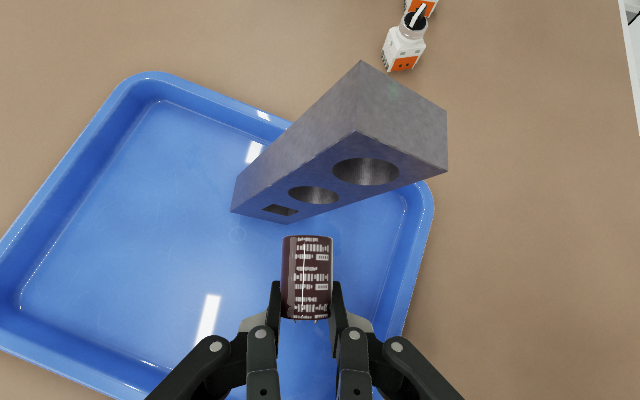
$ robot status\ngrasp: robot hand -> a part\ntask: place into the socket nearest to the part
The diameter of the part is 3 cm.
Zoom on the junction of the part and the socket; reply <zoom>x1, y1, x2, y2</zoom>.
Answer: <zoom>200, 130, 420, 350</zoom>
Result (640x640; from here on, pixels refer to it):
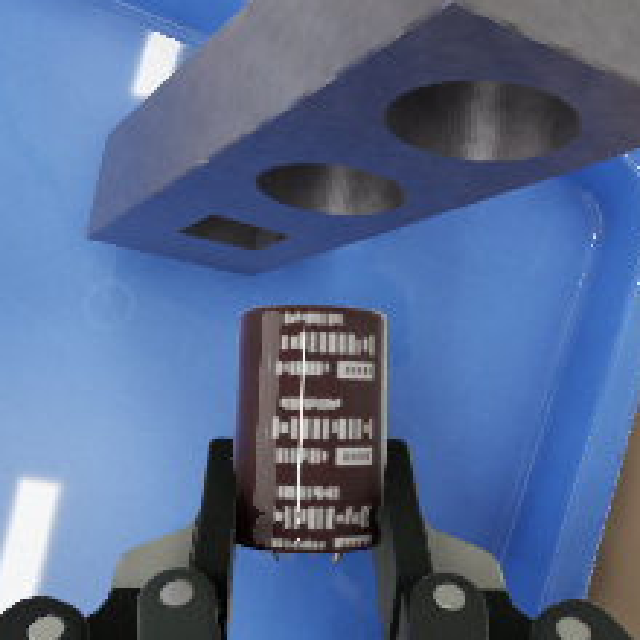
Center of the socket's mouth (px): (331, 191)
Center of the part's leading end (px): (313, 312)
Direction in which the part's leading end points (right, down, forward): [0.02, -0.98, 0.22]
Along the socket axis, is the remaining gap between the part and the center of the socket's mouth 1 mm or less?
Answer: No
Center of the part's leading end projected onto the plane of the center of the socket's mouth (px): (330, 171)
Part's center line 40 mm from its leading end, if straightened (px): (288, 520)
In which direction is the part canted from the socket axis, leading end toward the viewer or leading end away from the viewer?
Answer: Toward
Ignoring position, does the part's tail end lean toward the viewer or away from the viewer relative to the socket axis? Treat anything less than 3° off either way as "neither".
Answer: Away
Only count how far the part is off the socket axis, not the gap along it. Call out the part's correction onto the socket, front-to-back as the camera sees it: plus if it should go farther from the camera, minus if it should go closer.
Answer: +13 mm
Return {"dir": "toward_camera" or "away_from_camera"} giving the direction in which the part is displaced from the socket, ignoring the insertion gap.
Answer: {"dir": "toward_camera"}
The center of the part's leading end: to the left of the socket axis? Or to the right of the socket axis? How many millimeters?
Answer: Left, 1 mm
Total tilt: 7°
